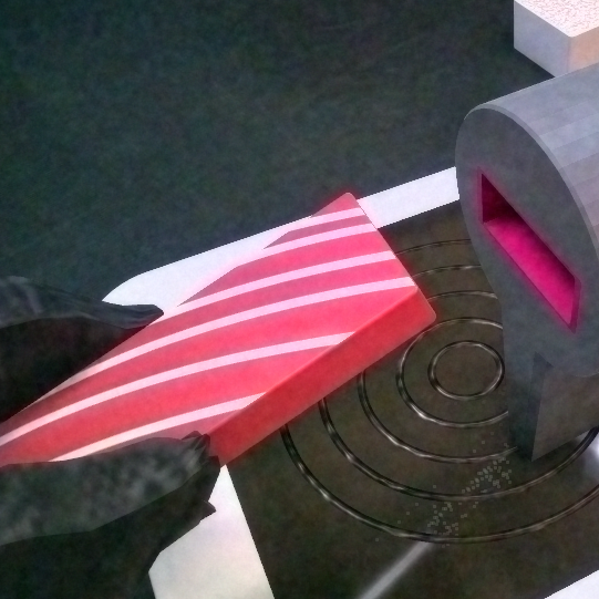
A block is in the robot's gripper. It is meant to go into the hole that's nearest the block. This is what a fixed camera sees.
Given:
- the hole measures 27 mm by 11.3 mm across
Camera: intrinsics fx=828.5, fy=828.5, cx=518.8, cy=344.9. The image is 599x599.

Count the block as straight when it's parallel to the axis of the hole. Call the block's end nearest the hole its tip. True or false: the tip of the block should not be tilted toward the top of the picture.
True
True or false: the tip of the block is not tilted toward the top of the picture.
False
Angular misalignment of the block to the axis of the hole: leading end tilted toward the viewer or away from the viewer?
toward
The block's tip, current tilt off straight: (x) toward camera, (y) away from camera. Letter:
x
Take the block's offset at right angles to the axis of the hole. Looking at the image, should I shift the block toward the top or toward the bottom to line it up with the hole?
Shift it toward the bottom of the image.
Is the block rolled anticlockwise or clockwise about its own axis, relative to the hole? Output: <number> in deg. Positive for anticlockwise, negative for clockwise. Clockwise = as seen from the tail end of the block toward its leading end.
-1
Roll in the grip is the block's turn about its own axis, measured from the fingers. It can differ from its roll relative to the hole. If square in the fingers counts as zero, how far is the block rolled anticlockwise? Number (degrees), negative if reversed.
-3
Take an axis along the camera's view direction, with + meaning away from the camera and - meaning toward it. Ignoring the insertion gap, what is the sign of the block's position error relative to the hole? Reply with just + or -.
+
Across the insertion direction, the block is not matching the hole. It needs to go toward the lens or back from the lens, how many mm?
Toward the lens, 9.2 mm.
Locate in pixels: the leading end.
[394, 252]
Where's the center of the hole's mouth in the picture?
[525, 248]
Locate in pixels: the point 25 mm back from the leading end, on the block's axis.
[264, 340]
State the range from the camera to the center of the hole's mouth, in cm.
13.3 cm
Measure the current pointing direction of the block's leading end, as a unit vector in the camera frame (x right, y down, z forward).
[0.81, -0.57, 0.10]
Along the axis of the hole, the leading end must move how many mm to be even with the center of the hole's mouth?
17.5 mm
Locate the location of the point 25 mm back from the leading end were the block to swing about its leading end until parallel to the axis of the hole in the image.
[247, 314]
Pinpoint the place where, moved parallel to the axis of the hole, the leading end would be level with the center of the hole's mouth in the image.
[487, 213]
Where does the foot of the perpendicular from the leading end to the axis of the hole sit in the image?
[428, 290]
